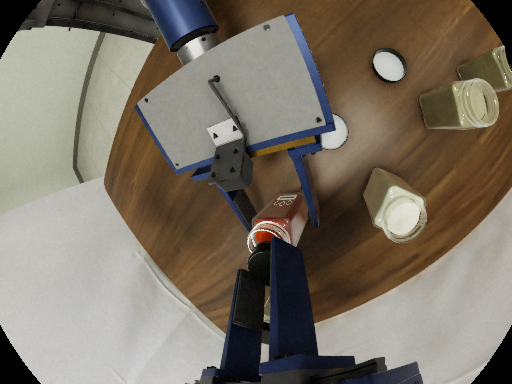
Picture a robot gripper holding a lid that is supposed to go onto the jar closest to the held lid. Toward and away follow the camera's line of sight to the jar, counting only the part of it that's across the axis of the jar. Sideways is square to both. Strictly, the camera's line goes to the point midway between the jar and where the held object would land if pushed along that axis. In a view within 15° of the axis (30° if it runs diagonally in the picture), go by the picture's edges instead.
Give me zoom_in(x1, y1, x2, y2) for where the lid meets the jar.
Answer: zoom_in(220, 200, 320, 300)
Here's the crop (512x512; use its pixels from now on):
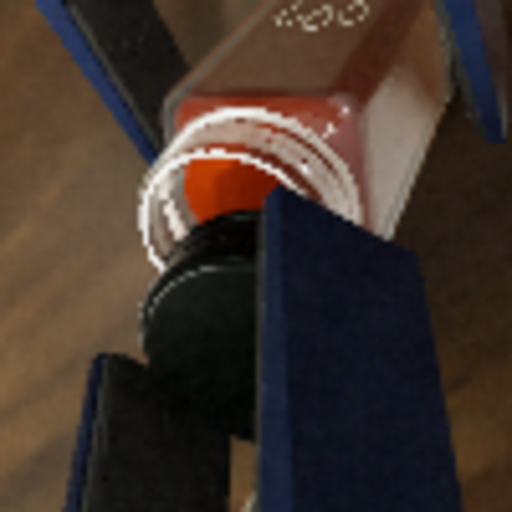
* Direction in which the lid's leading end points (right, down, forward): [0.35, -0.31, 0.88]
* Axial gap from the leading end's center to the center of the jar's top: 8.0 mm
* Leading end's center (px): [278, 312]
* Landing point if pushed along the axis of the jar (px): [293, 286]
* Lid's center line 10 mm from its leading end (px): [261, 349]
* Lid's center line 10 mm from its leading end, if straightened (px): [258, 348]

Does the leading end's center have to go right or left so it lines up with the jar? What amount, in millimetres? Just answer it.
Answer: 13.0 mm left

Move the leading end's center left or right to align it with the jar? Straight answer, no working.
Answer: Left
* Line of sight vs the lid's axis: 41°
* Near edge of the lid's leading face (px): [334, 227]
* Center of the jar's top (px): [232, 240]
